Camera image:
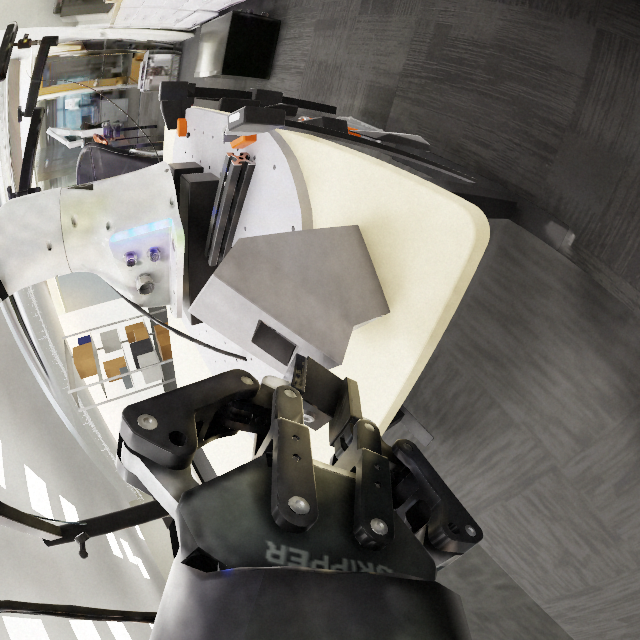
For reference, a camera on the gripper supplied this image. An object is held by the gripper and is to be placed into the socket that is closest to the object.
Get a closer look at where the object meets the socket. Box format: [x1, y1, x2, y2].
[200, 260, 470, 530]
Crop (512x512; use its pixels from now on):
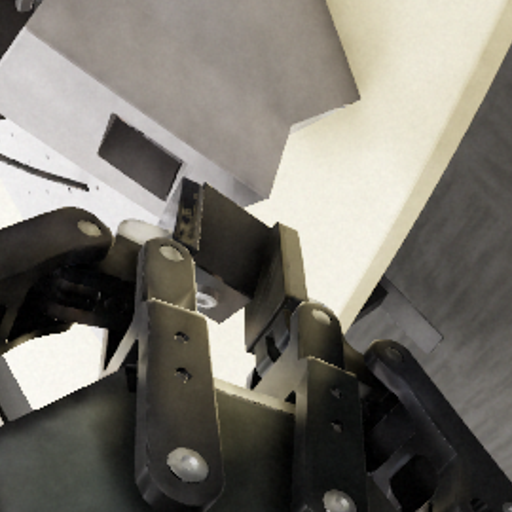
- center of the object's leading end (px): (223, 222)
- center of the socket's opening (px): (140, 161)
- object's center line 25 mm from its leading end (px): (201, 293)
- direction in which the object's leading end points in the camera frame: [0.24, -0.70, 0.67]
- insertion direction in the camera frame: [0.29, -0.76, 0.59]
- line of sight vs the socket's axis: 61 deg
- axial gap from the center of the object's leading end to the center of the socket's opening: 11.1 mm
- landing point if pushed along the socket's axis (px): (234, 192)
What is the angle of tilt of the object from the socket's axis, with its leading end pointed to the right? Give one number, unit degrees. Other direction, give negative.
-1
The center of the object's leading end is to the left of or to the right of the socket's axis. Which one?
right
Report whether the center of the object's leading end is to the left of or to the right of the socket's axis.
right
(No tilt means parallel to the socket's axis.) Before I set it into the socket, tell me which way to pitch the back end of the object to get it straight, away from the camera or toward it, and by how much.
Away from the camera by 7°
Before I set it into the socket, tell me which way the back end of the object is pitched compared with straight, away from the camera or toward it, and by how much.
Toward the camera by 7°
